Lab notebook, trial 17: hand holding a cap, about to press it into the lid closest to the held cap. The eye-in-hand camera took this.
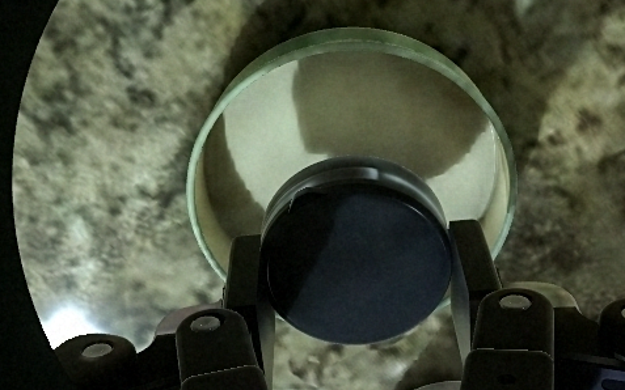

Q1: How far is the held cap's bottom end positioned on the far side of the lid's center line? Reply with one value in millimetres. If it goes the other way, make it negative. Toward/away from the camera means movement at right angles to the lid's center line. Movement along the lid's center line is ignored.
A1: 4
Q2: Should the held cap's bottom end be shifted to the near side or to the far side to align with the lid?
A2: near side
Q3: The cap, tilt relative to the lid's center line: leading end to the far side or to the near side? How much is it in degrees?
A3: near side, 1°
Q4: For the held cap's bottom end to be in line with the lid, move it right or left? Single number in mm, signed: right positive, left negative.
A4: 0
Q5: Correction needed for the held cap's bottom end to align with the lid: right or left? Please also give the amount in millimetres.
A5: 0 mm
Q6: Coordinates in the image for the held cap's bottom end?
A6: (353, 236)
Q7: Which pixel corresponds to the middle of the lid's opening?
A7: (351, 202)
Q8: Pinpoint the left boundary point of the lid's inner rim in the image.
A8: (194, 209)
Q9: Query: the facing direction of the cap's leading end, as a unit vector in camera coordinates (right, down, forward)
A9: [0.01, -0.55, 0.83]
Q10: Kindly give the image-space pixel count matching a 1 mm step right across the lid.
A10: 4.5
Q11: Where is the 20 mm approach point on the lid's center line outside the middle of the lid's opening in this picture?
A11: (353, 250)
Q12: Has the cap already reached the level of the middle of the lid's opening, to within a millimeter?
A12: no
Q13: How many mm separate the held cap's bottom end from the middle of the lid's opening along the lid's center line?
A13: 8 mm
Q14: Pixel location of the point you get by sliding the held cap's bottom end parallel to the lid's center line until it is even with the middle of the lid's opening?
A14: (352, 217)
